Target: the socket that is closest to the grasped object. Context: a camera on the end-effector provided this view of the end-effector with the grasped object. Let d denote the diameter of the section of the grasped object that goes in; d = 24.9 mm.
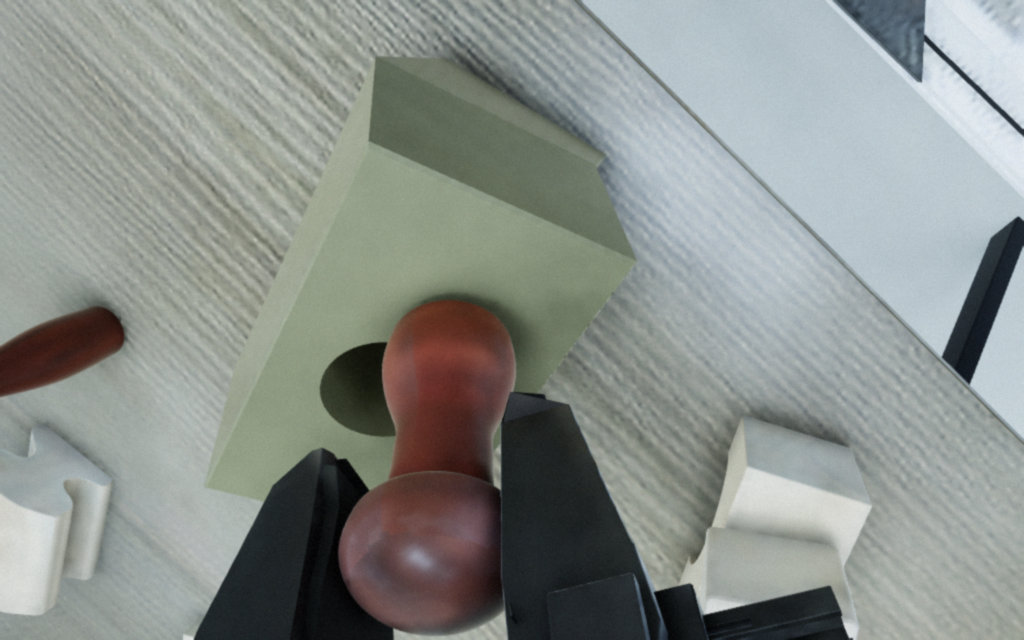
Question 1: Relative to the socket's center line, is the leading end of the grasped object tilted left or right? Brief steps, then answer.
Leading end at [451, 347]
50 mm back along its center line: [434, 570]
If it were straight, that would be at [468, 569]
The difference has a component of 33.3 px left
At about 7.02 px/mm, that's 33.3 / 7.02 = 4.7 mm
Its back end leans asin(4.7 / 50) = 5° that way, so its leading end points right
Answer: right

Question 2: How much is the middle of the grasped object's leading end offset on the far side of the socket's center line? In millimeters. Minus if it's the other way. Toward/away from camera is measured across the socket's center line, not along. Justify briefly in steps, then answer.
Leading end at [451, 347], socket at [385, 391]
Gap along the axis ≈ 2.3 mm
Pushed straight in, it lands at [450, 339]
Its miss has a component of 49.9 px toward the camera
Scale that way ≈ 3.77 px/mm
Offset = 49.9 / 3.77 = 13.2 mm
Answer: -13.2

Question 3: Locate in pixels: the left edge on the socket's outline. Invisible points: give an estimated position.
[320, 393]

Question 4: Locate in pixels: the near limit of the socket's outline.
[382, 342]

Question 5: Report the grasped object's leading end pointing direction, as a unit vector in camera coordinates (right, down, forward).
[-0.02, -0.61, 0.79]

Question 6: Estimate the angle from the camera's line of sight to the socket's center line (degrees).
43°
